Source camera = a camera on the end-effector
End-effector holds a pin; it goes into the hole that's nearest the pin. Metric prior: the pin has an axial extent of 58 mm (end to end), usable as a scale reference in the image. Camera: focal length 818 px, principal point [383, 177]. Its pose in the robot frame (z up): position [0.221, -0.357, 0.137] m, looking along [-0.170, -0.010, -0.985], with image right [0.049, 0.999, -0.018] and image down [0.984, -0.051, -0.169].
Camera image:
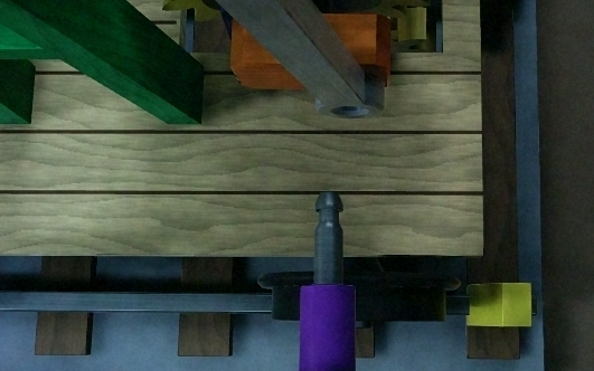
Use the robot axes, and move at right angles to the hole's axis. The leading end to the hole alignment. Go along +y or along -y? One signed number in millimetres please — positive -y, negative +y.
-4.1
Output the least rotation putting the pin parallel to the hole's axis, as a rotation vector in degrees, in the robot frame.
[0, 5, -1]
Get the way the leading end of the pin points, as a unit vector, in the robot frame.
[-1.00, 0.04, -0.07]
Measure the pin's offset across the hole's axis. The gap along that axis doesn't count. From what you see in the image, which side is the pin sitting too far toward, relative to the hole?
The left
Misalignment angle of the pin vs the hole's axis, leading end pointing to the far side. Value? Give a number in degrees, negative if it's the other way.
5
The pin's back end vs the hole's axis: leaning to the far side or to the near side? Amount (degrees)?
Near side, 5°
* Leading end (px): [329, 193]
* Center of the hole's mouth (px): [349, 110]
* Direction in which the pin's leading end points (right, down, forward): [-0.01, -0.97, 0.24]
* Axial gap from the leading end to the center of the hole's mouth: 18.1 mm
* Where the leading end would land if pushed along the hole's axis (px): [330, 110]
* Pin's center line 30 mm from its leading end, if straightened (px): [327, 337]
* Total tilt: 5°
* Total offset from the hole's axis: 4.1 mm
